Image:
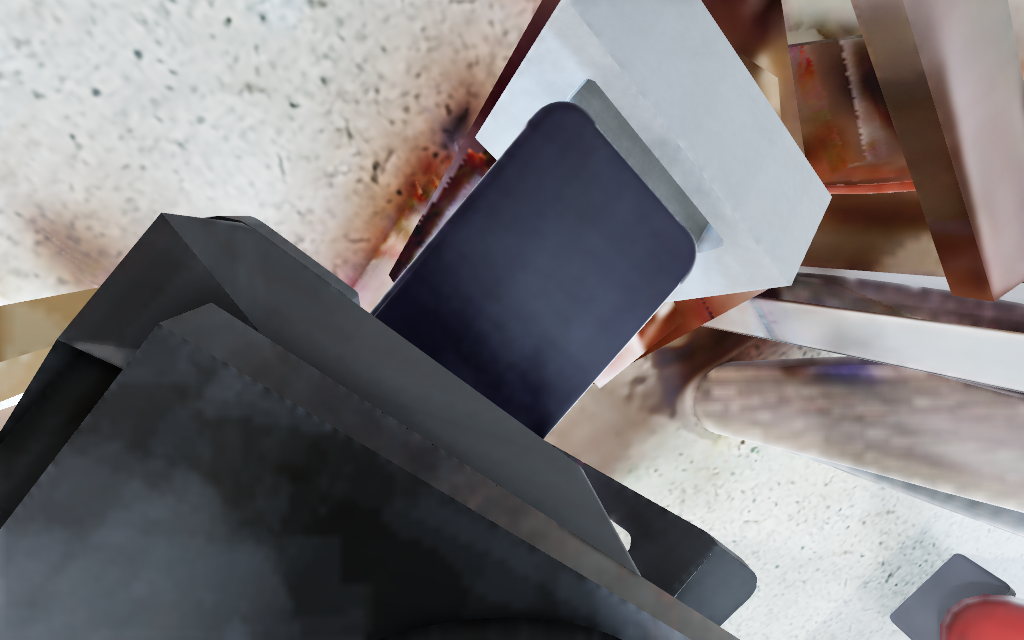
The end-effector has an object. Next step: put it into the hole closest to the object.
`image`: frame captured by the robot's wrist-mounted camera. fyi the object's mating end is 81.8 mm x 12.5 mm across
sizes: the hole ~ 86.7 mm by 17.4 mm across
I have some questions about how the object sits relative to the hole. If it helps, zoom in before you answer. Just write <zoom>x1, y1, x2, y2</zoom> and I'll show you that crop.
<zoom>370, 0, 910, 540</zoom>
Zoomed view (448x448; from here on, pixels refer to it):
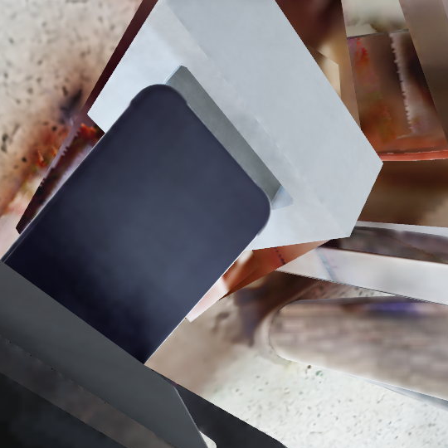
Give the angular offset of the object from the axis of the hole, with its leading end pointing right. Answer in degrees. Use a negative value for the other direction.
5.7
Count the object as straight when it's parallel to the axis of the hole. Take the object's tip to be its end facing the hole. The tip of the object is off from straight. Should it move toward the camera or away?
away
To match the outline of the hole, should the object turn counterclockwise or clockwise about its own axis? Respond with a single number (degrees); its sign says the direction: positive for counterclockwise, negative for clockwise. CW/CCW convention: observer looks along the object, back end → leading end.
1.3
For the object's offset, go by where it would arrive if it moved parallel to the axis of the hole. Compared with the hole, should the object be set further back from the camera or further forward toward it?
Further back
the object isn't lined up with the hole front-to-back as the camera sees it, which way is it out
forward, toward the camera
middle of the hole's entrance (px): (230, 146)
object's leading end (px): (221, 146)
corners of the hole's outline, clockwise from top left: (181, 60), (297, 203), (267, 211), (159, 85)
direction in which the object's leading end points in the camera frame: [0.65, -0.76, -0.04]
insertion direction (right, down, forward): [0.57, -0.77, 0.30]
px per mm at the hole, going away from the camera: 1.6
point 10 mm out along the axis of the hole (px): (220, 159)
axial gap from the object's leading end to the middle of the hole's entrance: 14.9 mm
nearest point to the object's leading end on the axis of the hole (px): (215, 166)
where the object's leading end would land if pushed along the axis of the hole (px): (236, 124)
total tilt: 20.4 deg
